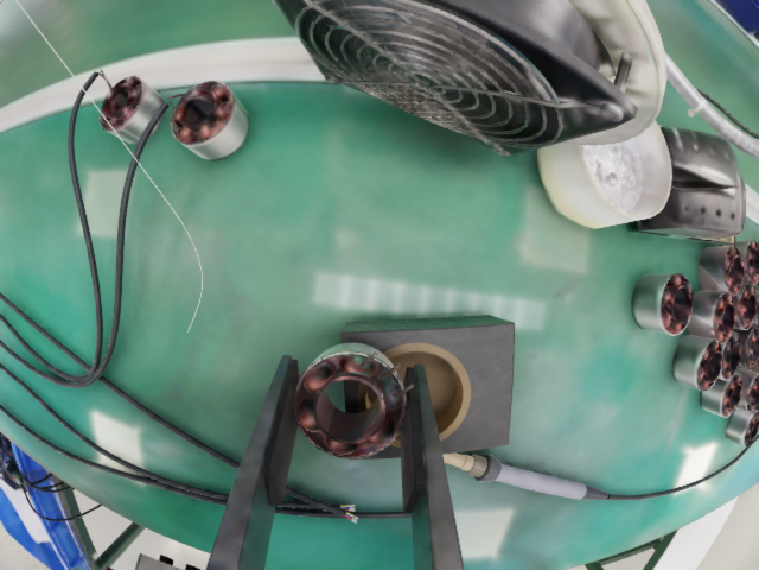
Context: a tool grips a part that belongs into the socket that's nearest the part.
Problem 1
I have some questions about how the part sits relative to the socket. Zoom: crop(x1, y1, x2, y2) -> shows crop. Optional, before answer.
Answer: crop(190, 160, 560, 530)
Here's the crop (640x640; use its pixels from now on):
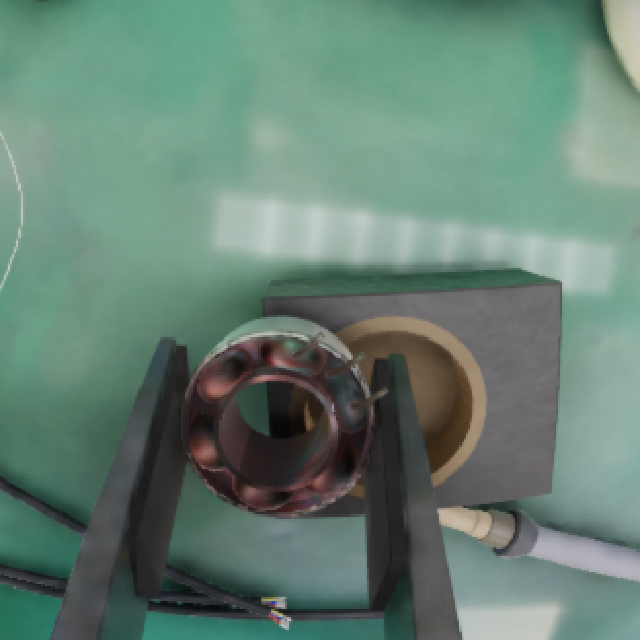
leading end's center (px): (281, 395)
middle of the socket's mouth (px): (390, 413)
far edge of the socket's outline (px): (395, 487)
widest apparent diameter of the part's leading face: 161 px
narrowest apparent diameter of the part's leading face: 153 px
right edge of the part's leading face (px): (362, 387)
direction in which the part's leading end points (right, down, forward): [-0.04, 0.08, 1.00]
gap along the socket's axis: 3.7 mm
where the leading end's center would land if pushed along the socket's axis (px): (282, 391)

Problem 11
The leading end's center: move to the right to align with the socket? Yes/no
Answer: yes

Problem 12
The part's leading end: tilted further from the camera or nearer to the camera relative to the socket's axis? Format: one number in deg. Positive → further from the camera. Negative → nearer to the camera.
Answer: 5.2

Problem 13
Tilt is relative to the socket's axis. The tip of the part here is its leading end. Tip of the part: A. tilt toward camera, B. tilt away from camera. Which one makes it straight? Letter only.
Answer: A

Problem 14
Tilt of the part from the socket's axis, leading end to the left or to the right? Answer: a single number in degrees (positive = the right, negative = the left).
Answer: -1.9

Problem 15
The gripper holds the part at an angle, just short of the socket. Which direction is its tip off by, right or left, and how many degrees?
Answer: Left, 1.9 degrees

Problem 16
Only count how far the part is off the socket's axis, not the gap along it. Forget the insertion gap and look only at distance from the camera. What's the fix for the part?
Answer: Move it away from the camera.

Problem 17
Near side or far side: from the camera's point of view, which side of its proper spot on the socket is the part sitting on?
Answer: Near side
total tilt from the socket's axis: 5.5 deg
